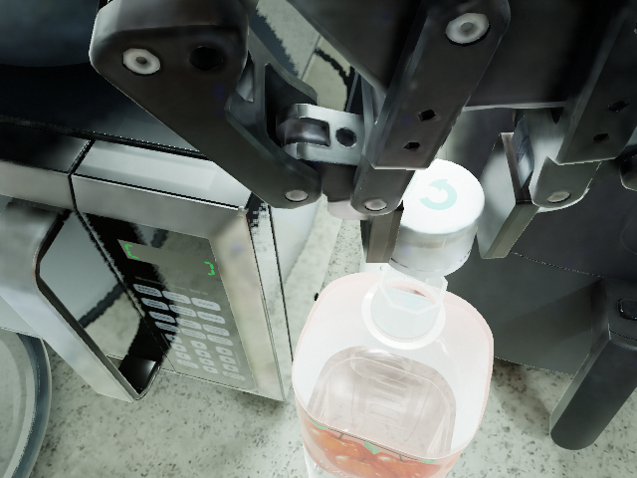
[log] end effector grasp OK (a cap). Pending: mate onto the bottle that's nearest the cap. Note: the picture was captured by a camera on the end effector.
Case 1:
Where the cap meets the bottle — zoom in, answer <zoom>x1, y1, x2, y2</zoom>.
<zoom>300, 120, 500, 320</zoom>
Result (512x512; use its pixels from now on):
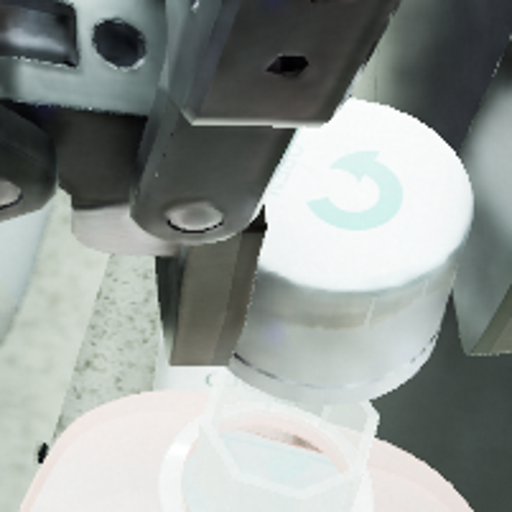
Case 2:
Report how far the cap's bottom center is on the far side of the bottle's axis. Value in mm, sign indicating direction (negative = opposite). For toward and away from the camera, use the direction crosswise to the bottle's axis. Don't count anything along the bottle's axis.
+2
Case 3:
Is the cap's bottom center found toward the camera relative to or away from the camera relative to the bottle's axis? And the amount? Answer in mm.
2 mm away
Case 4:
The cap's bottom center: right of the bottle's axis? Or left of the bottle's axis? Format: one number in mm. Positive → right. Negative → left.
0
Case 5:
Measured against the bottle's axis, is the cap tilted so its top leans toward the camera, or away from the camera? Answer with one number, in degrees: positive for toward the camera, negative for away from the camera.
+1
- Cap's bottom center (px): (314, 304)
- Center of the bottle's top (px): (290, 420)
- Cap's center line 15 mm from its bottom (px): (330, 230)
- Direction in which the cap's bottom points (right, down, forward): [0.04, 0.58, 0.82]
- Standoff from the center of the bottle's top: 26 mm
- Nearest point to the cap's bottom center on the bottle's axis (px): (315, 315)
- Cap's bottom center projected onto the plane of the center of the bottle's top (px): (289, 409)
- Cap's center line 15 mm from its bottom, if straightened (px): (332, 230)
